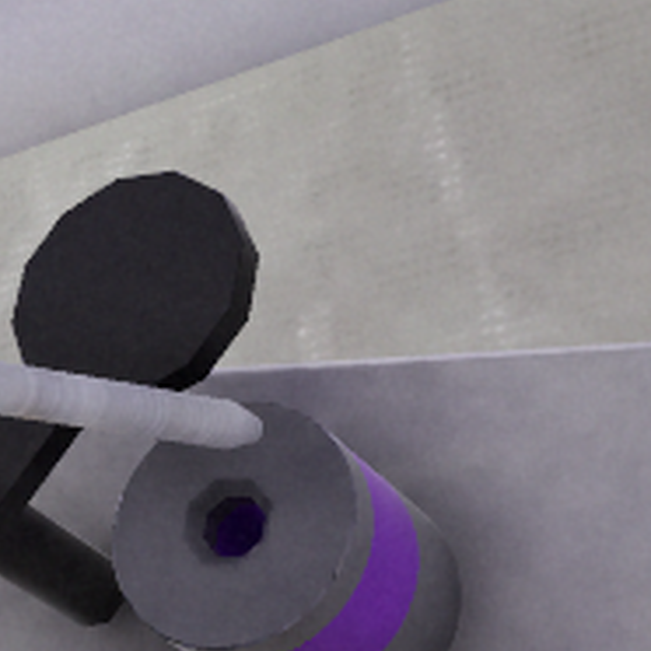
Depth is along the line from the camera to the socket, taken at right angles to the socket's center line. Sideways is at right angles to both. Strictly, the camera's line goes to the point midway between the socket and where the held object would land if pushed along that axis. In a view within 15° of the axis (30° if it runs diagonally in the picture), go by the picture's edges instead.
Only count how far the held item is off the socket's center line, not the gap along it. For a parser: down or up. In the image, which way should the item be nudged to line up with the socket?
down
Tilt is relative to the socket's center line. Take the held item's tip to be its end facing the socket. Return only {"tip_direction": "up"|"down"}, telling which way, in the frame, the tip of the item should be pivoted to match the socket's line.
{"tip_direction": "down"}
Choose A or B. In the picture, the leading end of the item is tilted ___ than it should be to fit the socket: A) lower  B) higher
B
